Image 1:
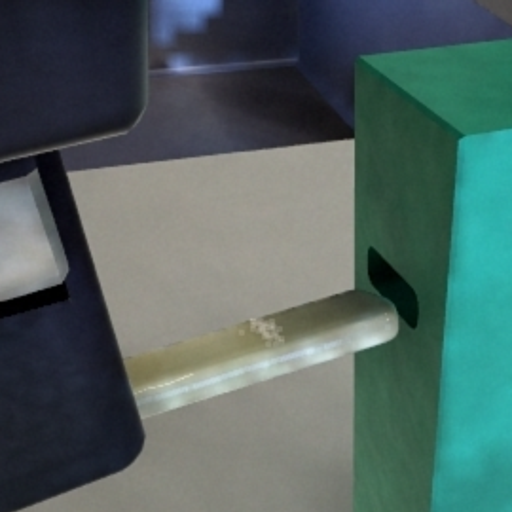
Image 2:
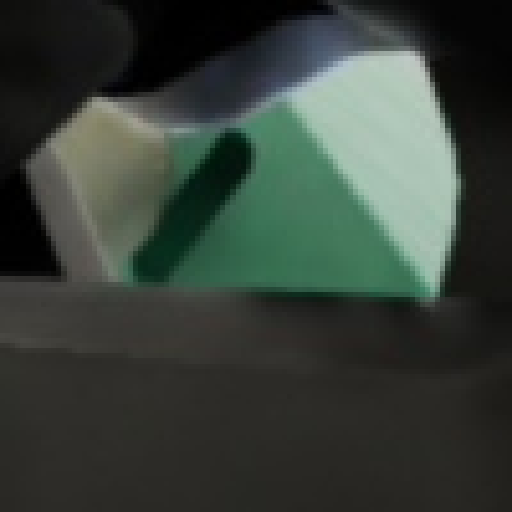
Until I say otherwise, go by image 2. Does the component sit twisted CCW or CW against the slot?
It sits twisted 12° CCW.
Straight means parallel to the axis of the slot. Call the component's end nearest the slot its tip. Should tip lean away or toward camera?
away
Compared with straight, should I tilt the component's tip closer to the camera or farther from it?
Farther from the camera.
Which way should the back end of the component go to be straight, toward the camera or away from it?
Toward the camera, by 4°.
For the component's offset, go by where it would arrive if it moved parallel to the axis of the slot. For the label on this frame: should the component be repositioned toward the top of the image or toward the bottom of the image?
Top
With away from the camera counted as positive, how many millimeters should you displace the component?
-1.9 mm
